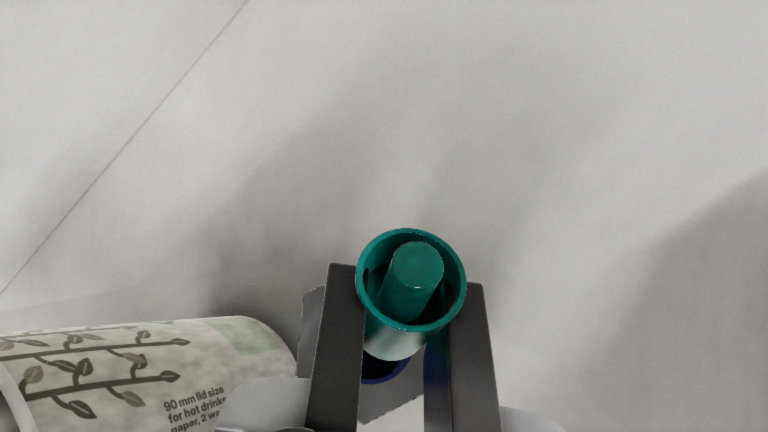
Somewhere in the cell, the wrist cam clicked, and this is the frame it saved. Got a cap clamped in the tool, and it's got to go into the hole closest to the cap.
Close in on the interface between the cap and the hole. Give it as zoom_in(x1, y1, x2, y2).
zoom_in(280, 240, 470, 430)
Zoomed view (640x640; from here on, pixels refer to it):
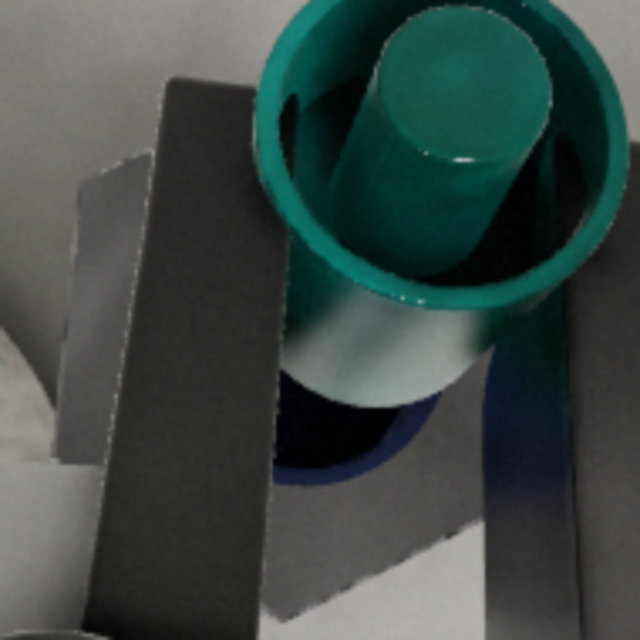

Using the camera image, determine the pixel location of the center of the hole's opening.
[304, 335]

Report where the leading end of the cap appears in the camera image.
[369, 282]

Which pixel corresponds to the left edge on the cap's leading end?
[239, 277]

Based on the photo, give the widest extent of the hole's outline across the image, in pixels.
264 px

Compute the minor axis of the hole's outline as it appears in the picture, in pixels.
259 px

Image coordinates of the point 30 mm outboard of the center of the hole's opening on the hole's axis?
[333, 281]

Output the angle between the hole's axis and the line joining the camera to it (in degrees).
7°

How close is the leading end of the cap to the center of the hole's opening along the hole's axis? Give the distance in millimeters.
Hard to tell when looking along the axis: probably 22 to 40 mm. A side view would help.

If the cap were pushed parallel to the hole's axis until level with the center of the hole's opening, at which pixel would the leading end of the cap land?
[330, 341]

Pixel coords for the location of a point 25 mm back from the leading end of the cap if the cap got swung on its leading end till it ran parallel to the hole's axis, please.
[412, 216]

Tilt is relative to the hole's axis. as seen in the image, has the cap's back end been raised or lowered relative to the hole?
it's been raised.

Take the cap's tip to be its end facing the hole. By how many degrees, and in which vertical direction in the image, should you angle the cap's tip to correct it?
13° up

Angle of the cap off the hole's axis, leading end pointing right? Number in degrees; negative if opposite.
-5

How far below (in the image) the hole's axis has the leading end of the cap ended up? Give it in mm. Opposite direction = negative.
0.4
